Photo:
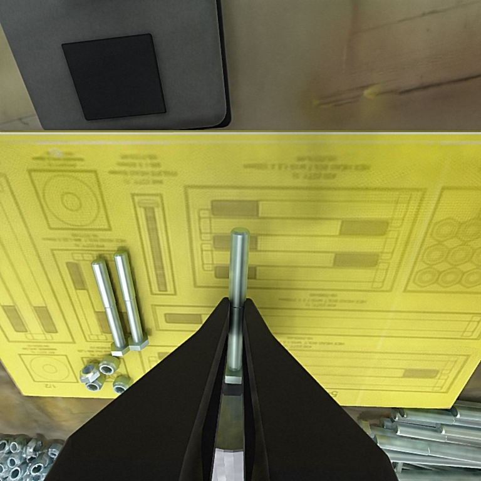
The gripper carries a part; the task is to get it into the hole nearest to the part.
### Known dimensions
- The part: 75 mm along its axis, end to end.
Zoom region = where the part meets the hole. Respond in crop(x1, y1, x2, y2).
crop(150, 270, 310, 430)
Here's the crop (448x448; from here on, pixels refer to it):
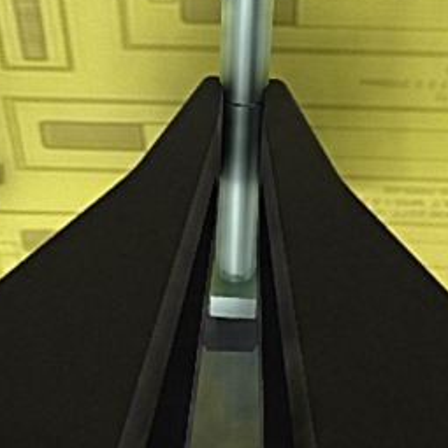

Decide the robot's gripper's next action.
Tilt the part's tail end 3° left and 5° toward the camera, pivoting on its leading end. Shift the part 0.6 mm left. Then slide it straight in.
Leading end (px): [234, 287]
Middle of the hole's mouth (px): [232, 312]
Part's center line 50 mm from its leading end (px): [245, 45]
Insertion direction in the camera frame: [0.01, 0.90, 0.44]
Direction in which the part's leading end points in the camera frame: [-0.04, 0.93, 0.37]
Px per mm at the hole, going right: 5.5
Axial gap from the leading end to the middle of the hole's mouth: 6.6 mm
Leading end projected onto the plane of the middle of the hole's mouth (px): [235, 311]
